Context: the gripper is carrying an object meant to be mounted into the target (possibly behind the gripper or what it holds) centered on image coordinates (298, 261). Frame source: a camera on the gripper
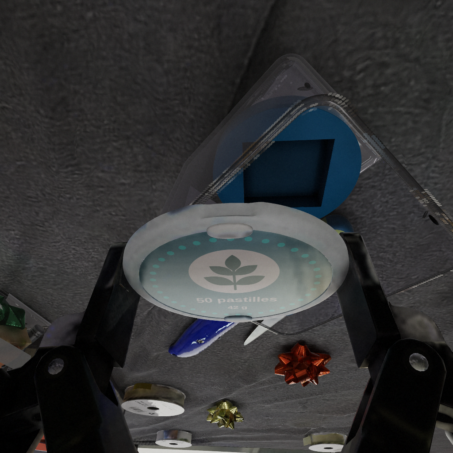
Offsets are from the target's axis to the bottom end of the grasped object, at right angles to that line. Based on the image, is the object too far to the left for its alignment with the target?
Yes

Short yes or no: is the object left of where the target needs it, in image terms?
Yes

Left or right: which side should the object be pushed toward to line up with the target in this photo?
right

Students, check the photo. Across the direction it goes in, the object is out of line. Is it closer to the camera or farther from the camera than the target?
Closer

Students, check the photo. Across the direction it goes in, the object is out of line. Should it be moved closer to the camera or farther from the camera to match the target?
Farther

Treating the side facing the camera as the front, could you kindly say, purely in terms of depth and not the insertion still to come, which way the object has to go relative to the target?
Toward the back

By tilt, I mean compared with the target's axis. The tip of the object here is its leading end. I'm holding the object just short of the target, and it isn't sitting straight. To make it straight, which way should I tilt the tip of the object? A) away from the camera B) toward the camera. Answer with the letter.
A
